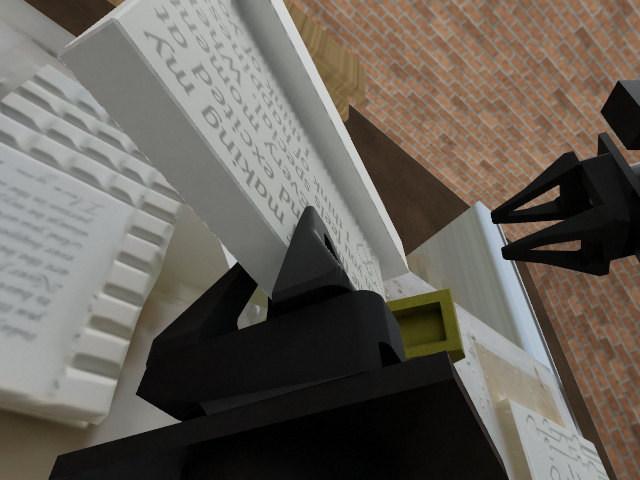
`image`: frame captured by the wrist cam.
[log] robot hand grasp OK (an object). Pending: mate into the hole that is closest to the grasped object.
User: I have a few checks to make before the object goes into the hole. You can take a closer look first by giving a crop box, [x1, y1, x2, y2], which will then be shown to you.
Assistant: [200, 70, 570, 440]
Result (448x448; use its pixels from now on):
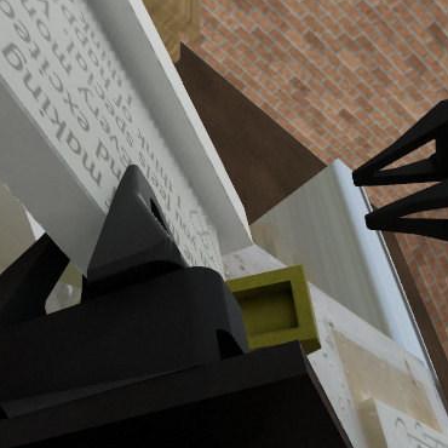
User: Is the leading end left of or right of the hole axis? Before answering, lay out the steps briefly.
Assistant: Leading end at (214, 238), hole at (260, 309)
Gap along the axis ≈ 102.6 mm
Pushed straight in, it lands at (258, 312)
Its miss has a component of 3.7 px left
Scale that way ≈ 1.29 px/mm
Offset = 3.7 / 1.29 = 2.9 mm
Final answer: Left
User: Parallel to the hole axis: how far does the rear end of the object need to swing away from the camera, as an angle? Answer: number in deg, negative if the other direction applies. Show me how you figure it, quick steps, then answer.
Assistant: If it were straight, the object would be seen about 41° from end-on
It's seen about 46° from end-on
Its rear end leans 46 - 41 = 5° farther from the camera, so its leading end points closer to the camera
Final answer: -5
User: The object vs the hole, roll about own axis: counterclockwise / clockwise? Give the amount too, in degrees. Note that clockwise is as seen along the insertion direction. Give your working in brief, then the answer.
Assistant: Across its leading end, its midline runs from (181, 249) to (248, 226)
Matched to the hole, that would run from (181, 247) to (249, 228)
So it's rolled about 6° counterclockwise
Final answer: Counterclockwise, 6 deg
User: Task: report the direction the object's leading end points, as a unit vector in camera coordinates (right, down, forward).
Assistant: [0.44, 0.66, 0.60]
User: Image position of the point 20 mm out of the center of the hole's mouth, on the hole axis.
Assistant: (253, 296)
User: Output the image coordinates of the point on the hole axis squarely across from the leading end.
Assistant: (217, 234)
